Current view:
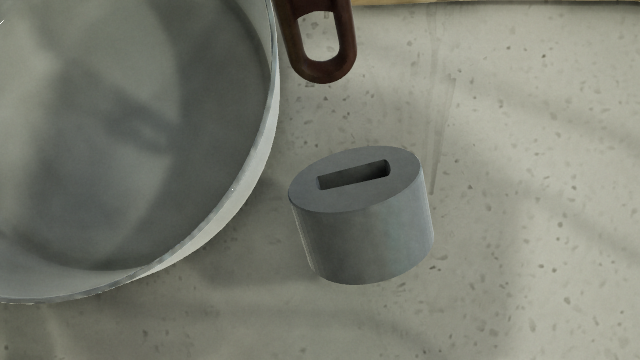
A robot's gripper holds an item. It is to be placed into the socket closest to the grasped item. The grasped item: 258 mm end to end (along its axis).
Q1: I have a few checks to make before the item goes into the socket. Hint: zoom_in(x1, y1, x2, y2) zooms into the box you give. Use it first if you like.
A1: zoom_in(180, 0, 490, 310)
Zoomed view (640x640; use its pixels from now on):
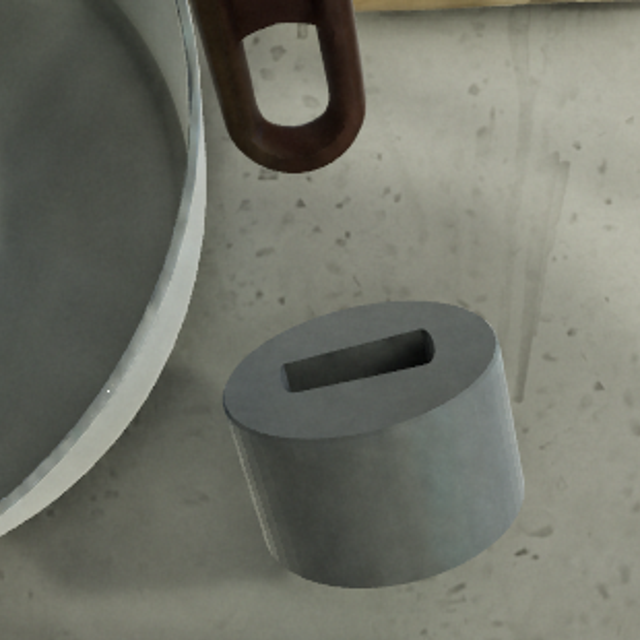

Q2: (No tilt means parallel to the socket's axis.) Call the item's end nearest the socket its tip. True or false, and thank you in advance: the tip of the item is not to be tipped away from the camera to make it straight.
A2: True

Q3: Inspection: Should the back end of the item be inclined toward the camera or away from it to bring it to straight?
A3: The back end should be inclined 18° away from the camera.

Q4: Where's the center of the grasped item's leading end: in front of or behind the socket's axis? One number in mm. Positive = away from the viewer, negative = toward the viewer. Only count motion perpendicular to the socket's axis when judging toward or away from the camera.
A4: -2

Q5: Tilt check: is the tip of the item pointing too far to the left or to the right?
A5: left
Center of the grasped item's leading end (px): (307, 164)
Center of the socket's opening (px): (357, 363)
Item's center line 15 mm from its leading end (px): (289, 74)
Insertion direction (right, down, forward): [0.24, 0.87, 0.44]
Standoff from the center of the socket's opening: 35 mm
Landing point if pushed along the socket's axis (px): (357, 369)
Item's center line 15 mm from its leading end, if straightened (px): (282, 64)
